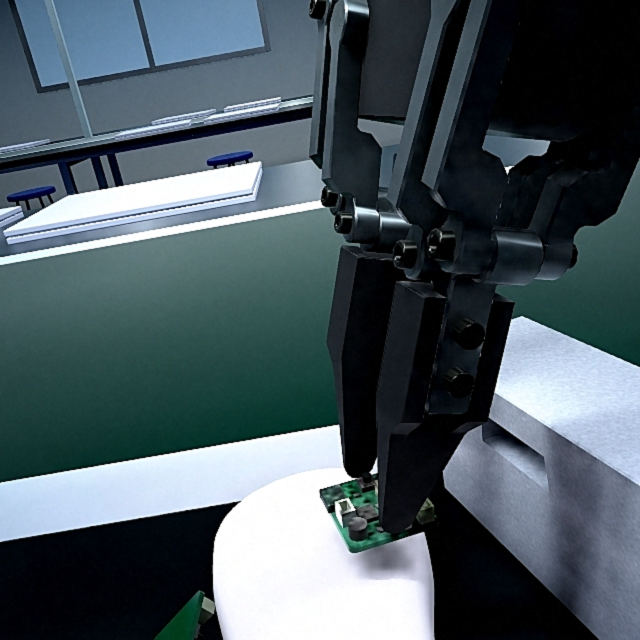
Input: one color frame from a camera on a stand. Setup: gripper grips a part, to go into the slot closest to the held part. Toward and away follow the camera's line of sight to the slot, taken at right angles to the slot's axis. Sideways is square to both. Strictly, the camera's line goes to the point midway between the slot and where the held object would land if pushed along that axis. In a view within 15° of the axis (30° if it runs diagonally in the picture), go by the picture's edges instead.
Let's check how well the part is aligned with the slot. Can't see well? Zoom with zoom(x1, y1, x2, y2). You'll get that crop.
zoom(250, 240, 640, 630)
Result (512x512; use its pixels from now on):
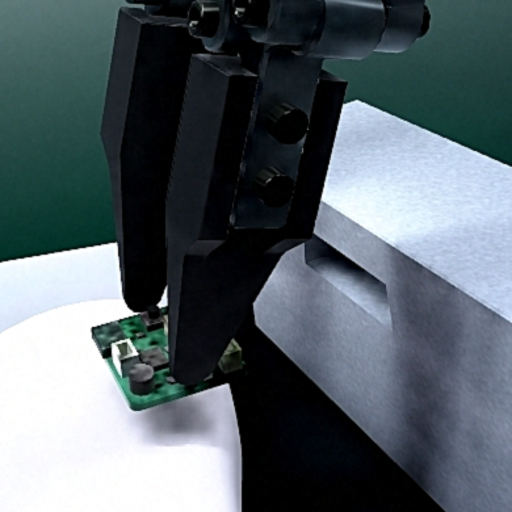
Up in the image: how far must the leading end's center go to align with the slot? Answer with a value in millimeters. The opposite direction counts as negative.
0.3
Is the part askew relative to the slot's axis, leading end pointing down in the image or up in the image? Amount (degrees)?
Down, 5 deg
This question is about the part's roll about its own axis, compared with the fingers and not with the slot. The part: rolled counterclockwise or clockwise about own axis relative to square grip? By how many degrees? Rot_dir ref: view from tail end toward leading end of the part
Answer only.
Clockwise, 2 deg
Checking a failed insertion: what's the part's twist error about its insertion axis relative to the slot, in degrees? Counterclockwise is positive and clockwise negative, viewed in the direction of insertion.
-2°
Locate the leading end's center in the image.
(220, 325)
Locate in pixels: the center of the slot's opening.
(344, 274)
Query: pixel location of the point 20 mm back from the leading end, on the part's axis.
(123, 354)
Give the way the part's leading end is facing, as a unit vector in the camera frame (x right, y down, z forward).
[0.95, -0.20, 0.25]
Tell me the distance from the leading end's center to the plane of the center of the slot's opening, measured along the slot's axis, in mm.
28.9 mm
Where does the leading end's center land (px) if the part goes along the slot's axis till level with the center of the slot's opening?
(344, 275)
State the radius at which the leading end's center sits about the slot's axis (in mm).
0.3 mm
